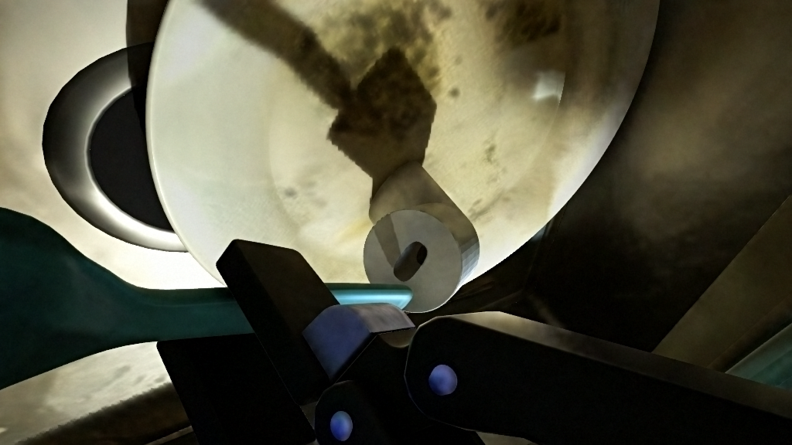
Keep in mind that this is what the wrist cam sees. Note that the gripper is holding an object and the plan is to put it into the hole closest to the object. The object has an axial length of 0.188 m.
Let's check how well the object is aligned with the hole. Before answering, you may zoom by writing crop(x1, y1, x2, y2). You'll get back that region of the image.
crop(310, 210, 490, 390)
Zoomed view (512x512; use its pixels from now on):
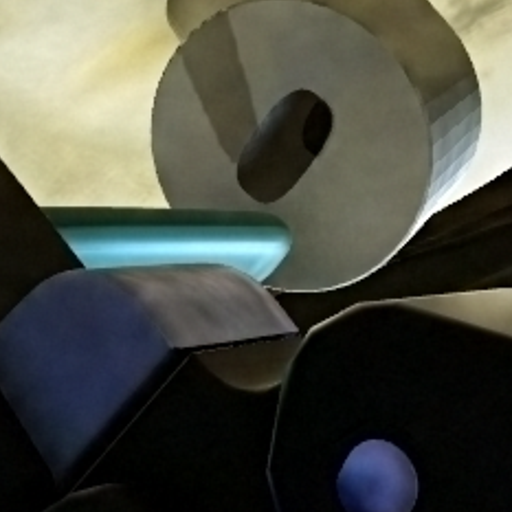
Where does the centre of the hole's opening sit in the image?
(283, 146)
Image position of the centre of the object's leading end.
(273, 253)
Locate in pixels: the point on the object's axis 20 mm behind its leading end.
(212, 257)
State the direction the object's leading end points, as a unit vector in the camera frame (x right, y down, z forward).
[0.44, 0.14, 0.89]
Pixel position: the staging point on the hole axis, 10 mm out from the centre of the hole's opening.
(258, 160)
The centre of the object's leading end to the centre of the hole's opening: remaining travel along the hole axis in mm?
2.3 mm
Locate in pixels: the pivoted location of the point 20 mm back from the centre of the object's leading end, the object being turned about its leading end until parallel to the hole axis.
(220, 296)
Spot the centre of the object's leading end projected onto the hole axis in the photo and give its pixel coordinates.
(277, 149)
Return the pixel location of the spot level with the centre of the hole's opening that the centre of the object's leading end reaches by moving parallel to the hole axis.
(278, 249)
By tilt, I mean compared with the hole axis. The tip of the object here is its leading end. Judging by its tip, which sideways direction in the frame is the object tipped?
Right
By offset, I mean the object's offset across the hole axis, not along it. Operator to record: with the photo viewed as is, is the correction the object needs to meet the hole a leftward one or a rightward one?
Rightward
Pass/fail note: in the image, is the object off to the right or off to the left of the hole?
Off to the left
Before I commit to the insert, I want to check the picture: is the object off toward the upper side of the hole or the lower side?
It's off toward the lower side in the picture.
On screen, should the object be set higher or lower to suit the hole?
higher
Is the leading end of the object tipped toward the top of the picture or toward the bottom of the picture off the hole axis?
down
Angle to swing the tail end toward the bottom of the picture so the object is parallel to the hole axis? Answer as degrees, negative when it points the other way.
15
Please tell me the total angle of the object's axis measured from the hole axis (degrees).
15
